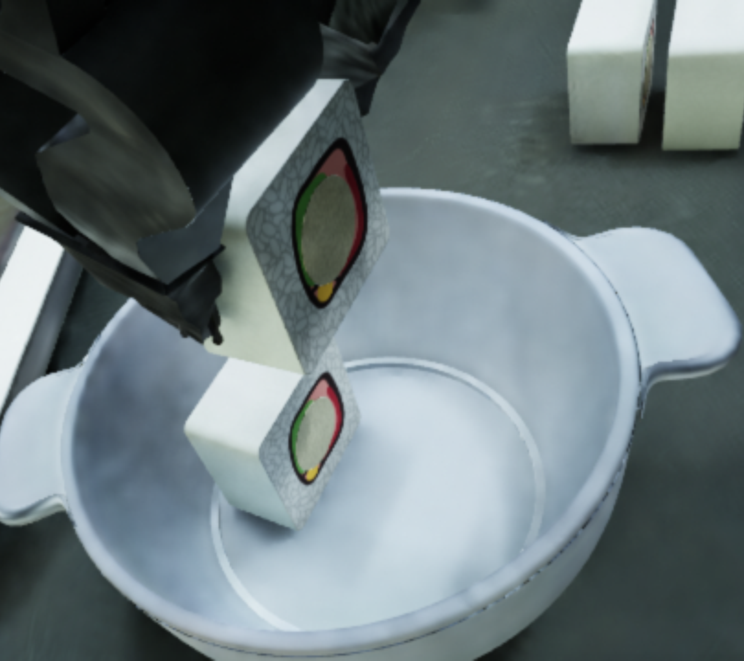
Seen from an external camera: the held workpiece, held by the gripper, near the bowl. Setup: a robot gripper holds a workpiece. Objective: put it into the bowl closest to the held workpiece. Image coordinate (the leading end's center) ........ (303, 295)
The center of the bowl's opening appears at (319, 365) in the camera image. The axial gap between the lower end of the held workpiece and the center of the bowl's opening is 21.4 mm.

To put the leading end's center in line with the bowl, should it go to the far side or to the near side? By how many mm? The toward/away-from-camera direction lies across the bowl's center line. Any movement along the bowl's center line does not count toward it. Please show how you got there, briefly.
Leading end at (303, 295), bowl at (319, 365)
Gap along the axis ≈ 21.4 mm
Pushed straight in, it lands at (329, 367)
Its miss has a component of 4.8 px to the near side
Scale that way ≈ 3.52 px/mm
Offset = 4.8 / 3.52 = 1.4 mm
=> Far side, 1.4 mm
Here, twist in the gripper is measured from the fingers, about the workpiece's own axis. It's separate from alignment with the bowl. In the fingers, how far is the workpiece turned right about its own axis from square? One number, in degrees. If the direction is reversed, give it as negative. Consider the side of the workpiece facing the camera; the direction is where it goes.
6
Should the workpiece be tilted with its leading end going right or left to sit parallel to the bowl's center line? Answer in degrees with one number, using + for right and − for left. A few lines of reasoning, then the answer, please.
Leading end at (303, 295)
30 mm back along its center line: (257, 170)
If it were straight, that would be at (257, 169)
The difference has a component of 0.3 px left
At about 6.07 px/mm, that's 0.3 / 6.07 = 0.0 mm
Its rear end leans asin(0.0 / 30) = 0° that way
=> 0
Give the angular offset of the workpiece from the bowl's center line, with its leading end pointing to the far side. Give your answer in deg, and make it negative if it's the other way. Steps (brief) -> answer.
If it were straight, the workpiece would be seen about 48° from end-on
It's seen about 48° from end-on
Its rear end leans 48 - 48 = 0°
=> 0
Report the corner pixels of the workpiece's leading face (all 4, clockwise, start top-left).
(298, 225), (391, 237), (309, 381), (210, 357)
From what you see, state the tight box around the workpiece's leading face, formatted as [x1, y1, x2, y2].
[210, 225, 391, 381]
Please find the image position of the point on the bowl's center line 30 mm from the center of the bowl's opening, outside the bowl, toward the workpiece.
(281, 262)
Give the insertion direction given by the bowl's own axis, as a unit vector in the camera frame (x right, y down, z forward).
[0.31, 0.67, 0.68]
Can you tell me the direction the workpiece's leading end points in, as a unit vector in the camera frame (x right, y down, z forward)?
[0.31, 0.66, 0.68]
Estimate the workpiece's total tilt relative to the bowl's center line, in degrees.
0°
